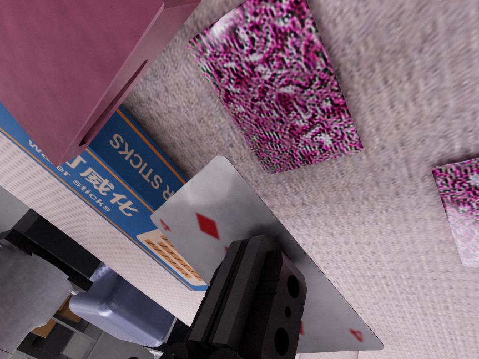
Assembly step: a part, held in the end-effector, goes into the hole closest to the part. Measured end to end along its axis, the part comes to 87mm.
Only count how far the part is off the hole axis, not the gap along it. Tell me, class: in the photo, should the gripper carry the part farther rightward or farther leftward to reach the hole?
It should carry it farther leftward.

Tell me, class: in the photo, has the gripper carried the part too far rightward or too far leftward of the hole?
It has carried it too far rightward.

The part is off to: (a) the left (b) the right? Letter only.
b

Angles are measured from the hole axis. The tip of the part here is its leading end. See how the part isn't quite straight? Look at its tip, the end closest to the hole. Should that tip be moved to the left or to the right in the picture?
Right

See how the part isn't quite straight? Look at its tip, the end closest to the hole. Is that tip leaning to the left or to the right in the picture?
Left

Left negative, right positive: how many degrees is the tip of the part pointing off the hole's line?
-4.7°

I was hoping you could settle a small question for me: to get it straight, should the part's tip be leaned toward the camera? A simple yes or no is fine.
Yes

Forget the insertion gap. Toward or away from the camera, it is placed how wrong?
Too much toward the camera
